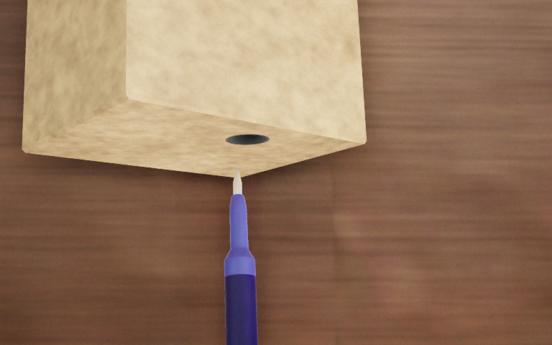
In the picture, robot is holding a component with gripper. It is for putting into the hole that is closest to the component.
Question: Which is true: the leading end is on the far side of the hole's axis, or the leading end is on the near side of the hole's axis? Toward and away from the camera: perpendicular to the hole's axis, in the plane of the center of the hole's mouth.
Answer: Far side

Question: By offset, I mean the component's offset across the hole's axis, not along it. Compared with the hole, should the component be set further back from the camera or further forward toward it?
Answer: Further forward

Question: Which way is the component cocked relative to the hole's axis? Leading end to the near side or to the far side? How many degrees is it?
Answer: 10.9° to the far side

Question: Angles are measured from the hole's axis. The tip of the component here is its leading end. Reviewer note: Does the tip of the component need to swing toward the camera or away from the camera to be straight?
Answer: The tip needs to swing 10.9° toward the camera.

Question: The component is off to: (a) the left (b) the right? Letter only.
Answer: a

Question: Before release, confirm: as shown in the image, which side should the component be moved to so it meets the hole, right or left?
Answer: Right

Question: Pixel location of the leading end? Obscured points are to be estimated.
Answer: (237, 170)

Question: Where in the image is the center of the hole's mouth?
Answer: (247, 139)

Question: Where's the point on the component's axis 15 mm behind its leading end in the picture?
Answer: (239, 249)

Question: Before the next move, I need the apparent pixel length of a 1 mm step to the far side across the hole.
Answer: 1.4

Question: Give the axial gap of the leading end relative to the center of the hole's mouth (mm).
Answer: 5

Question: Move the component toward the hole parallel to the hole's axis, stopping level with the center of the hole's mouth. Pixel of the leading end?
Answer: (236, 143)

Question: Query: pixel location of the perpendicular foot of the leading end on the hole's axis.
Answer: (248, 166)
